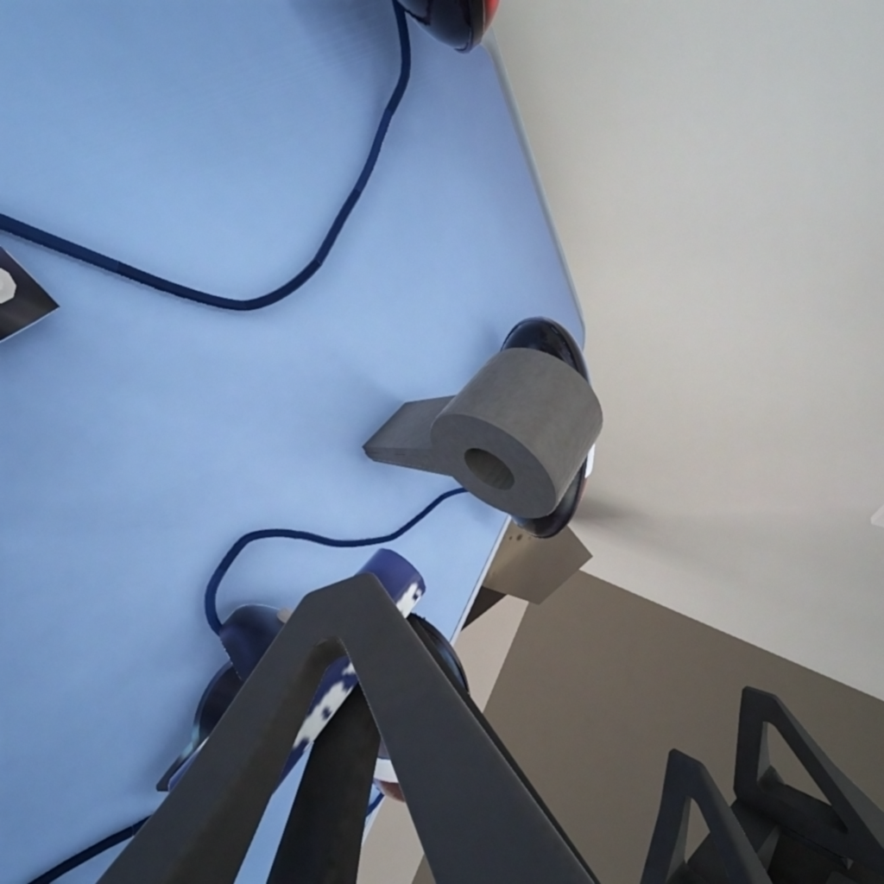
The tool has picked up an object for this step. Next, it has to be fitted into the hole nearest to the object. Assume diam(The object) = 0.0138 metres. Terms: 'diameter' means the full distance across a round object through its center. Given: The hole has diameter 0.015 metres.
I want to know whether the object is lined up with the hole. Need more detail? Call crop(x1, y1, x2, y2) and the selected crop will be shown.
crop(330, 400, 560, 630)
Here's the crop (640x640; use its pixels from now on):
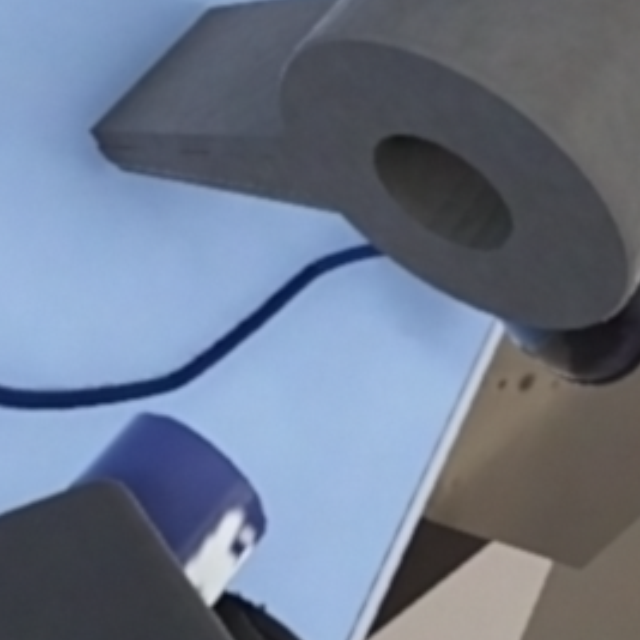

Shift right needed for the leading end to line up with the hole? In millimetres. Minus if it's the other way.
2.2

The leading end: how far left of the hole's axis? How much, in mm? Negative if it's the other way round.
2.2

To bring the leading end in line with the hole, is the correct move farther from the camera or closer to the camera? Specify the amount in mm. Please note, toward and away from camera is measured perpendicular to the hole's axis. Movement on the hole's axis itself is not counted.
0.2 mm farther

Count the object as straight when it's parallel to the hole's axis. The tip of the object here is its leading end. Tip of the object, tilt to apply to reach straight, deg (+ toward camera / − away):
8°
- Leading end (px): (208, 460)
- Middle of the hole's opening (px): (441, 193)
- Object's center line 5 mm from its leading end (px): (168, 509)
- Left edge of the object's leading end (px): (142, 403)
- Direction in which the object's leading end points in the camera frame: [0.57, -0.59, 0.57]
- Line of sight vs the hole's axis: 61°
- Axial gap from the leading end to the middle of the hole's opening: 32.2 mm
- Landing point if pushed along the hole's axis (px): (422, 178)
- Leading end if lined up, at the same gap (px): (229, 478)
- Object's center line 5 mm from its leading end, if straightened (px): (168, 513)
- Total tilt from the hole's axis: 8°
